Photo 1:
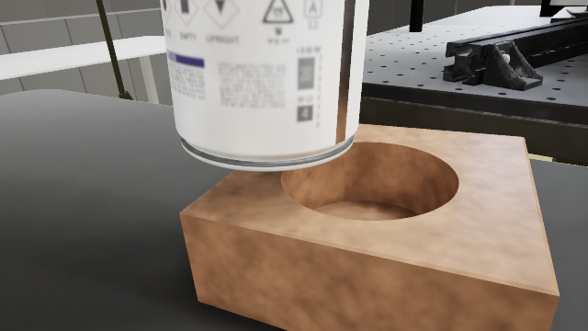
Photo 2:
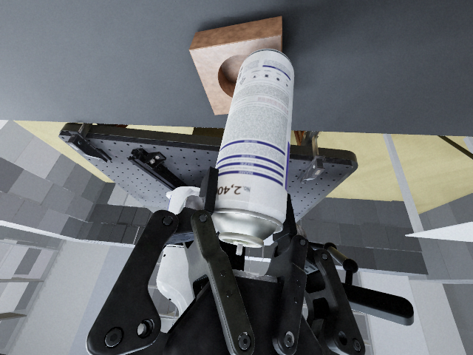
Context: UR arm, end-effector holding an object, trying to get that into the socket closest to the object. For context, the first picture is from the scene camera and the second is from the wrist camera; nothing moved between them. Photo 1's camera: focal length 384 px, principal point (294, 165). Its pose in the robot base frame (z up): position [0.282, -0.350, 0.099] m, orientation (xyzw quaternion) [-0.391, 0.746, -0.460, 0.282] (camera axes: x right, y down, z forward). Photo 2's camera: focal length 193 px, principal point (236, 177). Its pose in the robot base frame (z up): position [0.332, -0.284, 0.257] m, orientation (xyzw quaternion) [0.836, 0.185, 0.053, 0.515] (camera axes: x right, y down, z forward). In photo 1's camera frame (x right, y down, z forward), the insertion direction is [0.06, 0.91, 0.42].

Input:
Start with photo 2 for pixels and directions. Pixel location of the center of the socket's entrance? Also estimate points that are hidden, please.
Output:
(242, 79)

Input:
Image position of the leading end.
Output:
(266, 75)

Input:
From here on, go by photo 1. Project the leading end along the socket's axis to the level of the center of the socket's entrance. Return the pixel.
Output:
(272, 177)

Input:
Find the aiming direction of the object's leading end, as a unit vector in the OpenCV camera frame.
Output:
[-0.01, 0.90, 0.43]

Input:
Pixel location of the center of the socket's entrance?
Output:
(366, 173)

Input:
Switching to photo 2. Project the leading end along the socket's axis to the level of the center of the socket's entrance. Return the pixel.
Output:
(266, 66)

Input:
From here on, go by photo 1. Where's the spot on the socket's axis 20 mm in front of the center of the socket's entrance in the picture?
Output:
(367, 119)

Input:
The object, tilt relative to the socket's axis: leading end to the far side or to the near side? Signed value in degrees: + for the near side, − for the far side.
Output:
0

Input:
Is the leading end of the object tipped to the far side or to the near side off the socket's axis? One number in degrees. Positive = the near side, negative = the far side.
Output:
0

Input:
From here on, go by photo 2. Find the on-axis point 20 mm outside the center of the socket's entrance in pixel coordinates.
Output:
(240, 90)

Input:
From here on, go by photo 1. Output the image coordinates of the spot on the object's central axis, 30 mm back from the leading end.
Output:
(267, 44)

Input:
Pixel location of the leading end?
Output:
(268, 135)

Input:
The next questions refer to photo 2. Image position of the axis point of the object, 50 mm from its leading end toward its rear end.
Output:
(261, 108)

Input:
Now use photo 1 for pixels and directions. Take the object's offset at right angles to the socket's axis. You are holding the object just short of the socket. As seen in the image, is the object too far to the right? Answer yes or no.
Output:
No

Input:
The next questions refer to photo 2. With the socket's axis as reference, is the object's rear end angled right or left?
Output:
left

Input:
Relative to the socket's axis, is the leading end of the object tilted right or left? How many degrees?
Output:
right, 4 deg

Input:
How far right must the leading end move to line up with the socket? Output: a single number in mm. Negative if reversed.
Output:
-28
